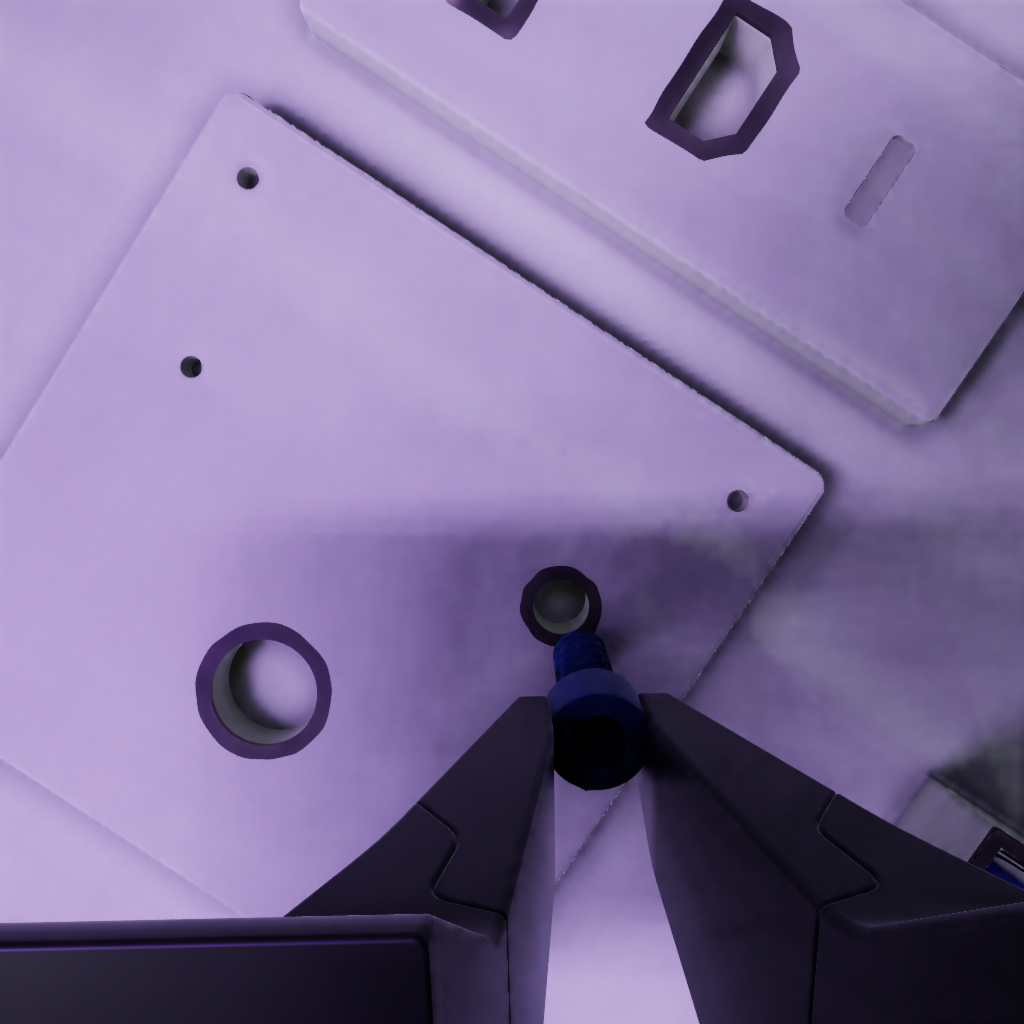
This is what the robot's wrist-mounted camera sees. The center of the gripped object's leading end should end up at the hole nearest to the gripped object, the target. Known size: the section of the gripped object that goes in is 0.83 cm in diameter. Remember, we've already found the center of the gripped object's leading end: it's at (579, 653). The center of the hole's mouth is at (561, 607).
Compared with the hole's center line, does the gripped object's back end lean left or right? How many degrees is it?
right, 1°

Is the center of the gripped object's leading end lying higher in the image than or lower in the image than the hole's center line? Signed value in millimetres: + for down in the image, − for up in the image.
7.0

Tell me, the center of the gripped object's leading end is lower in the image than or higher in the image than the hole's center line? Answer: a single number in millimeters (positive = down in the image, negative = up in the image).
7.0

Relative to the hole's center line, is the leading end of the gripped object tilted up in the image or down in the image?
up

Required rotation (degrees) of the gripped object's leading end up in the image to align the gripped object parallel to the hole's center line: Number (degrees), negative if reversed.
-9
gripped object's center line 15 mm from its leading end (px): (588, 695)
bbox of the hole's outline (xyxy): [532, 579, 589, 635]
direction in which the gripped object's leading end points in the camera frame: [0.00, -0.21, 0.98]
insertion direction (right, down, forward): [0.02, -0.05, 1.00]
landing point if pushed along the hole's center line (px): (578, 651)
